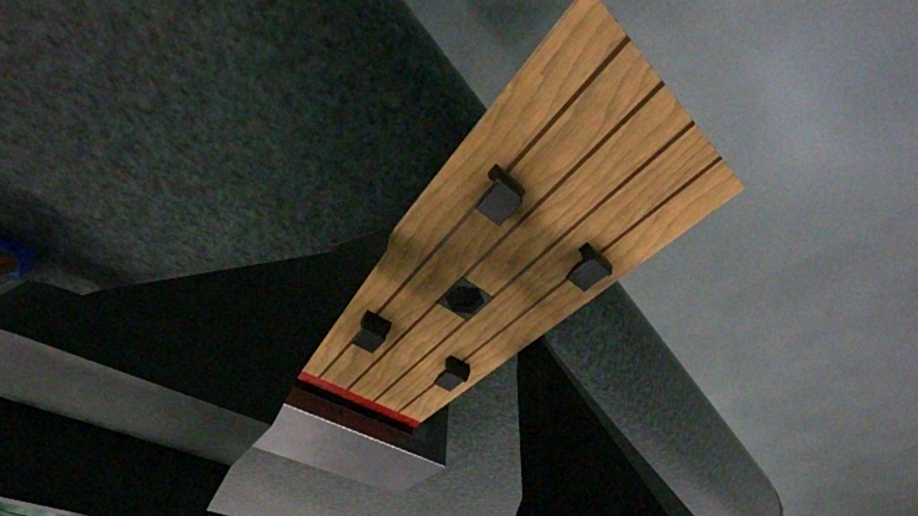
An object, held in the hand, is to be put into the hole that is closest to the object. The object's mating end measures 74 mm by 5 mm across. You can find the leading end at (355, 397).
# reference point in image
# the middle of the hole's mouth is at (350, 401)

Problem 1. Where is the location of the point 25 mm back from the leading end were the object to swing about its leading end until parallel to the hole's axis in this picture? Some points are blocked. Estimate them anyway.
(380, 374)
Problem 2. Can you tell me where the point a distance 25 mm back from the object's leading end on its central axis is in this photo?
(380, 373)
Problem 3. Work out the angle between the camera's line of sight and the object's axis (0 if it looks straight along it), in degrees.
36
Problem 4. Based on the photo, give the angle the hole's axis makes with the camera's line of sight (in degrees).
34
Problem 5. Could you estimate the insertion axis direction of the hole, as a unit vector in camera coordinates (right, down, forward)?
[-0.63, 0.64, 0.45]
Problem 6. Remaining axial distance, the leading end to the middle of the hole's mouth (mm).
1 mm
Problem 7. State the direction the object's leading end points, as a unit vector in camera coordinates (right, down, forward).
[-0.63, 0.64, 0.43]
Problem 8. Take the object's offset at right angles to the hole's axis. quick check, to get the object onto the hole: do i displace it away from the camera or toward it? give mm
toward the camera, 2 mm
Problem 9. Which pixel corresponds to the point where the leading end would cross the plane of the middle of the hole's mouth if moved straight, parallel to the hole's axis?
(354, 398)
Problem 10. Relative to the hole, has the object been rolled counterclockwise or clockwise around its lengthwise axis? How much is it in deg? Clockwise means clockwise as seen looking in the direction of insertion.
0 degrees
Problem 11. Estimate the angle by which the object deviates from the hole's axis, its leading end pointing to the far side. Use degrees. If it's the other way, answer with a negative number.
-1
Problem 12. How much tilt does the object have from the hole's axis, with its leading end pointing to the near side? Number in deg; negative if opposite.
1
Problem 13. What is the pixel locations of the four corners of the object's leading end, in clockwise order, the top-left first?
(288, 363), (414, 418), (413, 427), (283, 372)
